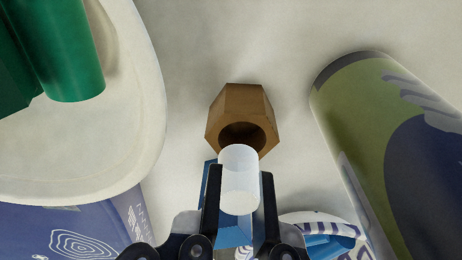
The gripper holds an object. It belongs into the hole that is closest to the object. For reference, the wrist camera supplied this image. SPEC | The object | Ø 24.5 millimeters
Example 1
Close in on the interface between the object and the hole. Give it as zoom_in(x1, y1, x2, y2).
zoom_in(170, 100, 320, 250)
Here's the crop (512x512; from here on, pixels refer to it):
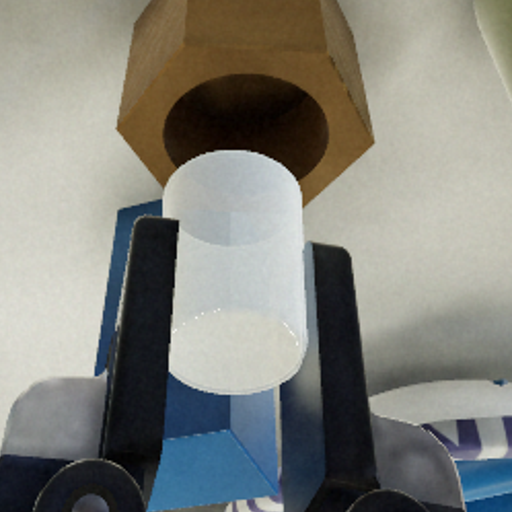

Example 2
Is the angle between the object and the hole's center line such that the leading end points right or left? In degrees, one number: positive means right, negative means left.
-1

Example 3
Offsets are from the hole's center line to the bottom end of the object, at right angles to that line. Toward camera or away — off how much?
14 mm away from the camera.

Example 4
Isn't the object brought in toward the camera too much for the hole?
No

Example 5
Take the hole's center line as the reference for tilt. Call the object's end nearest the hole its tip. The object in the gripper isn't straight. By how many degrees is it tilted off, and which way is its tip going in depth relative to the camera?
4°, tip away from the camera

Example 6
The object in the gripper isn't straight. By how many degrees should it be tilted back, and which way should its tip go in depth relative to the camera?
4°, tip toward the camera

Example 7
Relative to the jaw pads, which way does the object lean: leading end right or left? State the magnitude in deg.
0°

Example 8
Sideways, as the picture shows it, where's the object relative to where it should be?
Too far left

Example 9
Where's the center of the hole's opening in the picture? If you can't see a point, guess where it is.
[245, 138]

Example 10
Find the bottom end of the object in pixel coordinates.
[232, 201]

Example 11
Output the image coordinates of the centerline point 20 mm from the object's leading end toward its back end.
[232, 291]

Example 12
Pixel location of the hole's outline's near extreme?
[246, 73]

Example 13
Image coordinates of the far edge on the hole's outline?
[245, 194]

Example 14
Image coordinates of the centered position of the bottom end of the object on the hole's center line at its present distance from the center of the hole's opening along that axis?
[245, 144]

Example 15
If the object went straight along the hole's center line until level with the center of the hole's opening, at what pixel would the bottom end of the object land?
[232, 196]
